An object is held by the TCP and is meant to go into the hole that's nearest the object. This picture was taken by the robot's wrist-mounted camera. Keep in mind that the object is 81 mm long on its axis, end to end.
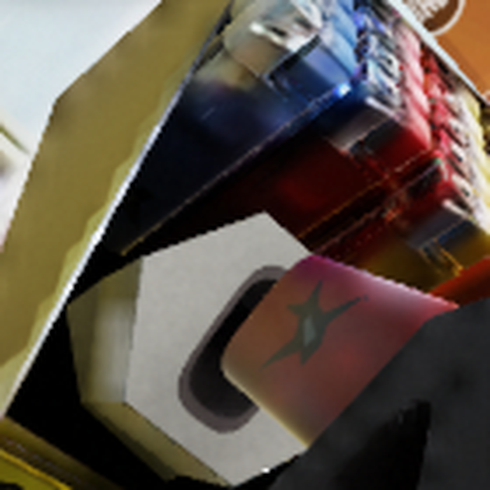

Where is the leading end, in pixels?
(279, 321)
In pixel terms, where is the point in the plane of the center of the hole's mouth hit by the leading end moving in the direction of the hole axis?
(231, 330)
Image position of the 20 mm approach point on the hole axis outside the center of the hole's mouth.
(294, 341)
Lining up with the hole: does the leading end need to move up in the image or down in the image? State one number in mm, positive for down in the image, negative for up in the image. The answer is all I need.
3.5
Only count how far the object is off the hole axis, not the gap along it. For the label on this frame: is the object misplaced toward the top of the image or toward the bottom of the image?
Top
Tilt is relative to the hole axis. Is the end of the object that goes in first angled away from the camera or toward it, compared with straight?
away
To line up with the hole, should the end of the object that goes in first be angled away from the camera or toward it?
toward
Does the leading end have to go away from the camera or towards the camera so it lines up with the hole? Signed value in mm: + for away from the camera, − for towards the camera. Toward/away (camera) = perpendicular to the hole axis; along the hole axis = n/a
2.7
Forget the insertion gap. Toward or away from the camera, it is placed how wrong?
Too much toward the camera
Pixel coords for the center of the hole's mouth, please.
(249, 348)
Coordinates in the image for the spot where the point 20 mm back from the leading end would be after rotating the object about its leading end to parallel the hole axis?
(336, 310)
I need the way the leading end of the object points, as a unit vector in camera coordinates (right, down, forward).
[-0.35, -0.14, 0.93]
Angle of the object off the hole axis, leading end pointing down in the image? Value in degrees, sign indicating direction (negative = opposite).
-14.9
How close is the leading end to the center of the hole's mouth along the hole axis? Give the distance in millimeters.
21.8 mm
